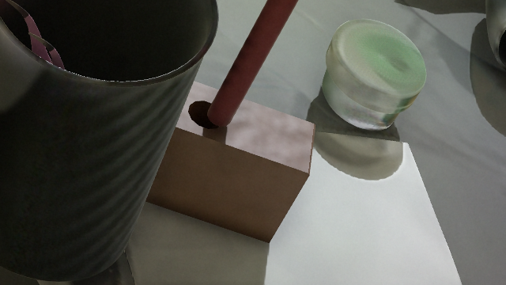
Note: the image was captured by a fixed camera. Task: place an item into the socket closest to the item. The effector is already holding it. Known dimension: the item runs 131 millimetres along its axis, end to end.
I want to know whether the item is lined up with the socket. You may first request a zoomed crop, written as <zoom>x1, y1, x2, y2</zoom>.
<zoom>170, 50, 280, 160</zoom>
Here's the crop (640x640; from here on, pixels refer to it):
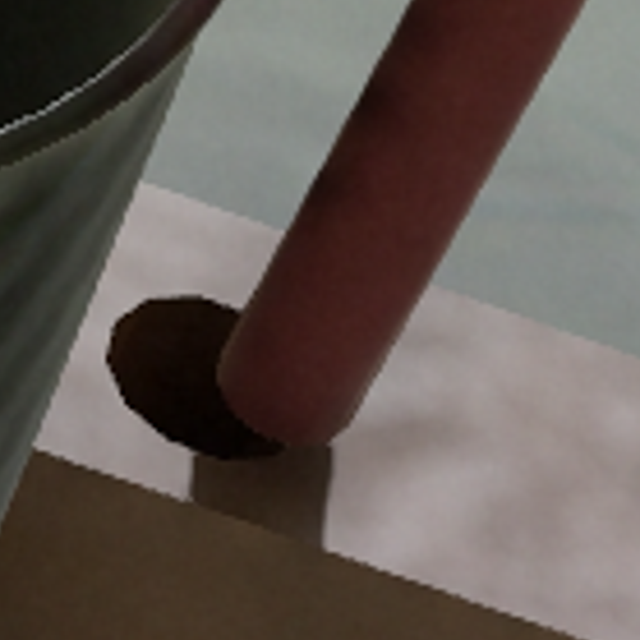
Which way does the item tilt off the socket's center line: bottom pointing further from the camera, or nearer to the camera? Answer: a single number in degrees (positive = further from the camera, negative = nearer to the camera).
0
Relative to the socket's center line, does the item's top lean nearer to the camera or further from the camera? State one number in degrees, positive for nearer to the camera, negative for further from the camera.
0
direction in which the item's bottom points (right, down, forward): [-0.37, 0.63, 0.68]
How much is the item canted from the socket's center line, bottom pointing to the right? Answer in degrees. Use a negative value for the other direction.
-1
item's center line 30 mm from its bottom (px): (463, 63)
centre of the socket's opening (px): (210, 377)
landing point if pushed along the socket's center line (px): (271, 414)
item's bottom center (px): (278, 400)
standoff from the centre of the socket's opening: 1.2 mm
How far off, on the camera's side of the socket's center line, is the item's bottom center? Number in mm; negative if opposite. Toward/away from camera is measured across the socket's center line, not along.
0.5
